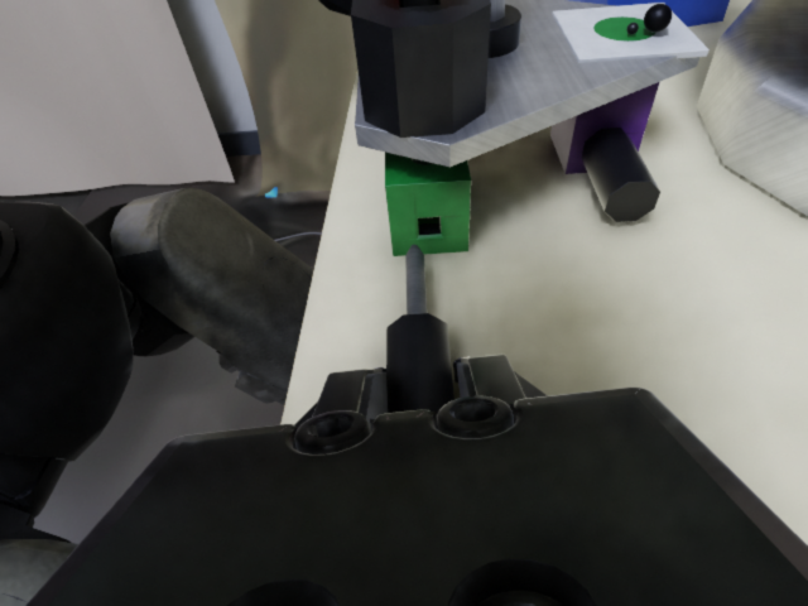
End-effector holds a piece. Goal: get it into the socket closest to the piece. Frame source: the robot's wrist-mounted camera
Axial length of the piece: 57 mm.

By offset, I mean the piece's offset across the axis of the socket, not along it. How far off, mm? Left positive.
4.4 mm
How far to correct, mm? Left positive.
-4.4 mm
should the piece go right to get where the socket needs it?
yes
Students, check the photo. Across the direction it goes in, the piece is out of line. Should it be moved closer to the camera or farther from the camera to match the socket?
Closer
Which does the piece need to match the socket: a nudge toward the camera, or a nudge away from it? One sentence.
It needs a nudge toward the camera.
